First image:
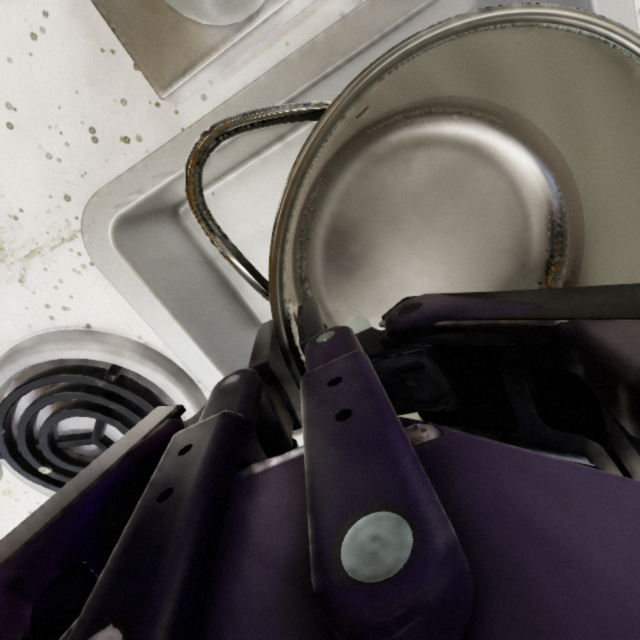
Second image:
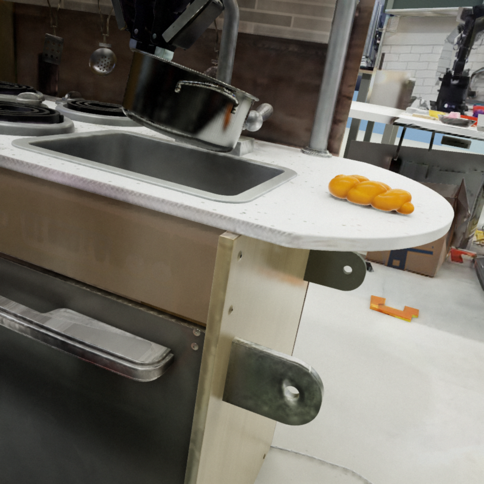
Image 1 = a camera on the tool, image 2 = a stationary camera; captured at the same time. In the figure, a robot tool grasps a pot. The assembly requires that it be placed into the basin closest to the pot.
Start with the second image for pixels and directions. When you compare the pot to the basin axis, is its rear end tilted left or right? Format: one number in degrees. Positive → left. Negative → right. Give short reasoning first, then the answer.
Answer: Leading end at (177, 134)
50 mm back along its center line: (193, 86)
If it were straight, that would be at (182, 83)
The difference has a component of 11.4 px right
At about 1.03 px/mm, that's 11.4 / 1.03 = 11.1 mm
Its rear end leans asin(11.1 / 50) = 13° that way, so its leading end points left
So: -13
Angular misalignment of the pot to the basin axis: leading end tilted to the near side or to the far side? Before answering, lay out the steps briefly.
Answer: If it were straight, the pot would be seen about 81° from end-on
It's seen about 85° from end-on
Its rear end leans 85 - 81 = 4° to the far side, so its leading end points to the near side
So: Near side
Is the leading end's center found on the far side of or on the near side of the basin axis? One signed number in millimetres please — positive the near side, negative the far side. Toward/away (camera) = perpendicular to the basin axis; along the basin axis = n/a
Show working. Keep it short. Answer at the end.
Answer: The second image: leading end at (177, 134), basin at (164, 157)
The first image: leading end at (427, 258), basin at (385, 252)
Let g be the gap along the axis, d the offset away from the second image's camera, and s the offset to the right in the second image
s ≈ 10.5 mm
In the second image it looks 23.5 mm out along the axis: 0.98 g + 0.21 d = 23.5
In the first image it looks 12.1 mm out along the axis: 0.34 g - 0.84 d - 0.42 s = 12.1
Solving: g = 25.9 mm, d = -9.2 mm
So: 9.2
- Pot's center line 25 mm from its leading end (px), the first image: (451, 264)
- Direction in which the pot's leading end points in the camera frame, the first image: [-0.08, -0.24, 0.97]
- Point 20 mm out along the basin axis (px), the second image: (166, 137)
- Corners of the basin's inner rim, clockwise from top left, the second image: (20, 141), (122, 131), (288, 170), (230, 197)
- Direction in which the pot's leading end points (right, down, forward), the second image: [-0.35, 0.90, 0.26]
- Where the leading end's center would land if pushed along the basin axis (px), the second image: (174, 160)
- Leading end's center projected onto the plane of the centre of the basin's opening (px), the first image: (412, 242)
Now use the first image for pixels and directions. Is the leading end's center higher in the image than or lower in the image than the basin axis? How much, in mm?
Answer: 4.7 mm higher
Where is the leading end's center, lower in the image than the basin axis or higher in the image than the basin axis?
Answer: Higher
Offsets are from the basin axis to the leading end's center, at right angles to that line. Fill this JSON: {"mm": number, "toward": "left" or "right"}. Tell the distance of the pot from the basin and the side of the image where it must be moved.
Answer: {"mm": 13.1, "toward": "left"}
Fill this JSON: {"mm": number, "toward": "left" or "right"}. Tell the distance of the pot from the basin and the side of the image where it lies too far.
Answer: {"mm": 13.1, "toward": "right"}
